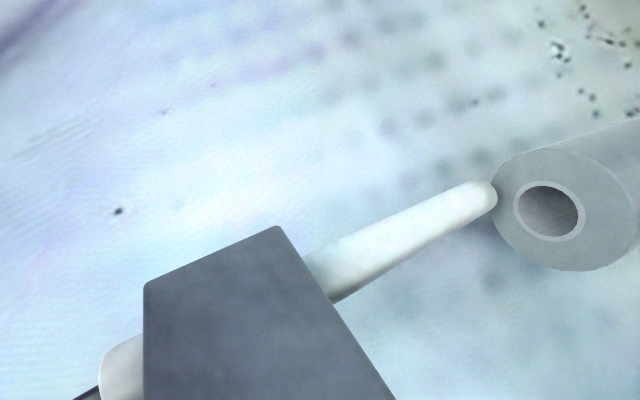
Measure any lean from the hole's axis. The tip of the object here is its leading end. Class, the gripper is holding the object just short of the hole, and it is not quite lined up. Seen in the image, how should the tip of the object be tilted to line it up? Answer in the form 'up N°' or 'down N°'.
down 7.0°
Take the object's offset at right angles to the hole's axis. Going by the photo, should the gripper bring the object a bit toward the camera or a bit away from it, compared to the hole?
A bit toward the camera, 10.2 mm.
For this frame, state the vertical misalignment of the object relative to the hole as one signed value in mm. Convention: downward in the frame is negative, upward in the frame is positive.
+10.2 mm
